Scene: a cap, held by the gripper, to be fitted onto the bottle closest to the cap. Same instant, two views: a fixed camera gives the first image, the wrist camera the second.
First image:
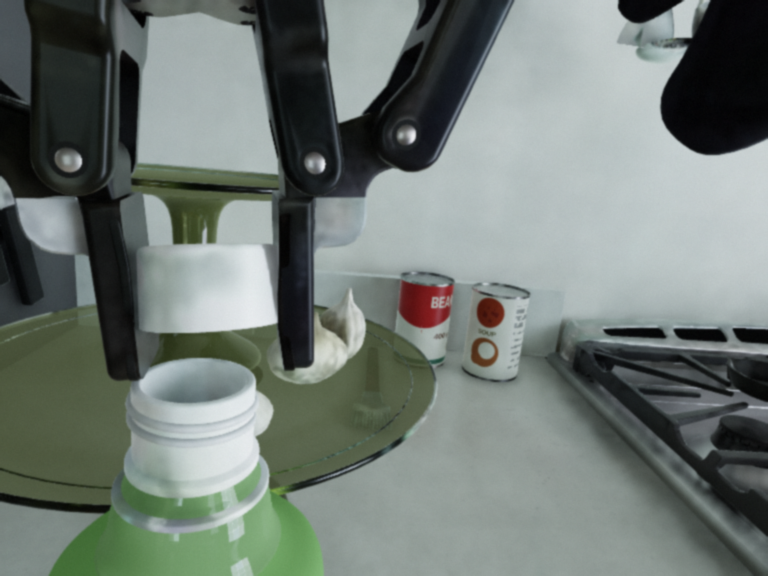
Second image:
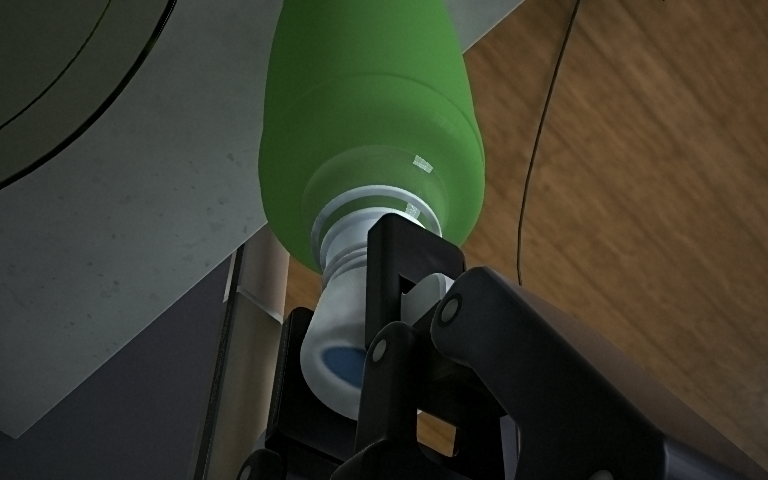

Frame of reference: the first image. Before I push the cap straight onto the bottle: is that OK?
No. Tilt the cap's rear end 3 deg right and 12 deg toward the camera, pivoting on its leading end. Shift the cap 4 mm left and 2 mm toward the camera. Then guide it straight on.
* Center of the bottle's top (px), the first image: [195, 378]
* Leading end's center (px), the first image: [214, 323]
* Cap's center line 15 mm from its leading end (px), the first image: [211, 255]
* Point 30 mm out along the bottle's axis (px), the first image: [196, 244]
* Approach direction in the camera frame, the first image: [-0.09, 0.97, 0.24]
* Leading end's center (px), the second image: [383, 323]
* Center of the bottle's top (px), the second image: [379, 303]
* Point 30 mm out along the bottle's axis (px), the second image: [384, 394]
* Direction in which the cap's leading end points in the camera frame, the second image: [0.17, -0.50, 0.85]
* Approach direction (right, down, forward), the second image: [-0.03, -0.57, 0.82]
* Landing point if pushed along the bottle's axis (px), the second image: [381, 288]
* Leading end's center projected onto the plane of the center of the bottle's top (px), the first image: [213, 374]
